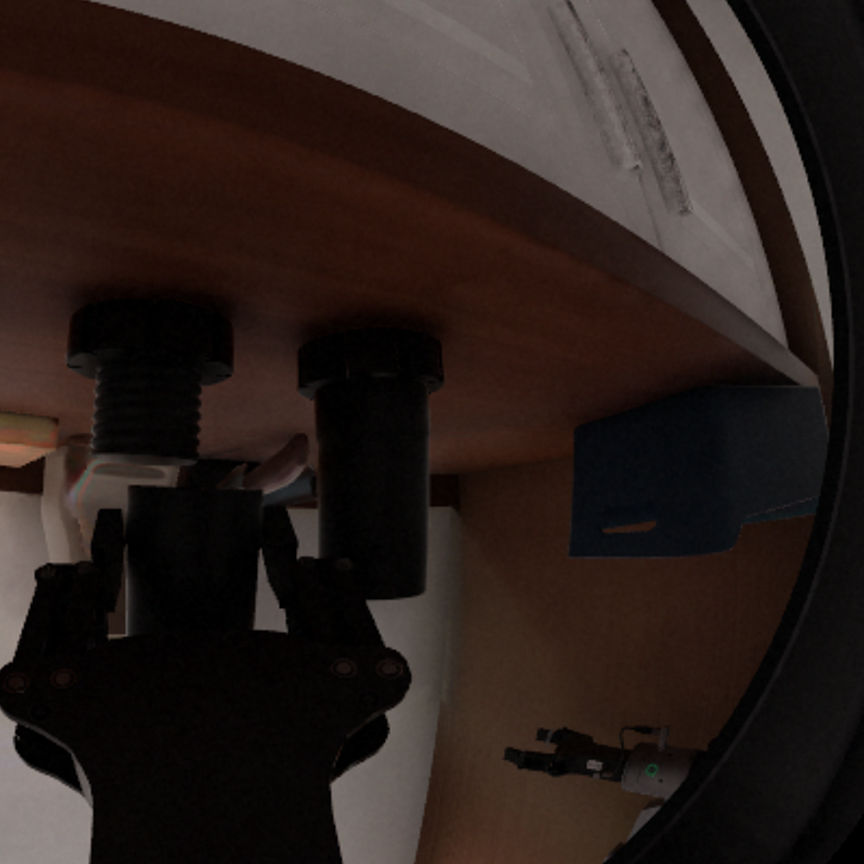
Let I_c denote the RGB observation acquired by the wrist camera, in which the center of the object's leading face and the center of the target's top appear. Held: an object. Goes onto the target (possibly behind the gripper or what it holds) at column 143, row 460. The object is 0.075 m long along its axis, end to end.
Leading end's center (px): [195, 487]
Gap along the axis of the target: 8 mm
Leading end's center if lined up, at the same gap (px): [141, 485]
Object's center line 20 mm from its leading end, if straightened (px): [192, 549]
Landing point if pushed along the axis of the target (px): [196, 462]
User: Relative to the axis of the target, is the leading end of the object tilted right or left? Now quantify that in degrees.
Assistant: 1 degree left
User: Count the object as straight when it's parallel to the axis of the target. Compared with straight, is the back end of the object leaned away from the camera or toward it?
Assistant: Away from the camera
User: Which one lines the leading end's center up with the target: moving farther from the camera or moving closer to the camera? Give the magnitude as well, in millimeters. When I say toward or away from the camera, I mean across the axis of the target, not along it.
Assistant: Unclear from this view: probably between 17 mm closer and 11 mm farther. I'd look again from closer, or from another side.
